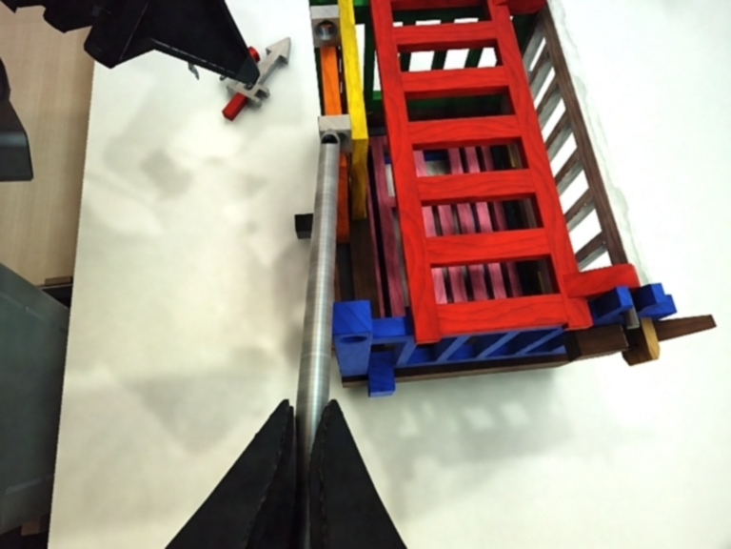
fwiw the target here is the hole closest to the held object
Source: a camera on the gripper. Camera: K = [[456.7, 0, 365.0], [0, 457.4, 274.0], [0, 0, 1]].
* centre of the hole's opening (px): (336,140)
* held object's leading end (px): (330,133)
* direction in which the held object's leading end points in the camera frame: [-0.01, -0.76, 0.65]
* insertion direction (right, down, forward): [-0.09, -0.94, 0.34]
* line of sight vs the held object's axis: 33°
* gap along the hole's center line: 5.0 mm
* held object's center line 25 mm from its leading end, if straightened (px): (335,185)
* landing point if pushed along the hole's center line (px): (329,123)
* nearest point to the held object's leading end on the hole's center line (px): (336,149)
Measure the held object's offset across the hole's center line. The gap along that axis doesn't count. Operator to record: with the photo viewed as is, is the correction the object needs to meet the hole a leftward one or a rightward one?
Rightward
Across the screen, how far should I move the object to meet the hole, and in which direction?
2.0 mm to the right
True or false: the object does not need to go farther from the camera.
False
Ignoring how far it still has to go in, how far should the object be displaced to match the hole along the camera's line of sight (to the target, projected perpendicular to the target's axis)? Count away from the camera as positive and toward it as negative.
+11.6 mm
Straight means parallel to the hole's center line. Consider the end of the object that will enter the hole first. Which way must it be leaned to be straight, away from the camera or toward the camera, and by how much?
Toward the camera, 20°
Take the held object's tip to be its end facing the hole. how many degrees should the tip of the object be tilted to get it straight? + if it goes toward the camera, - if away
+20°
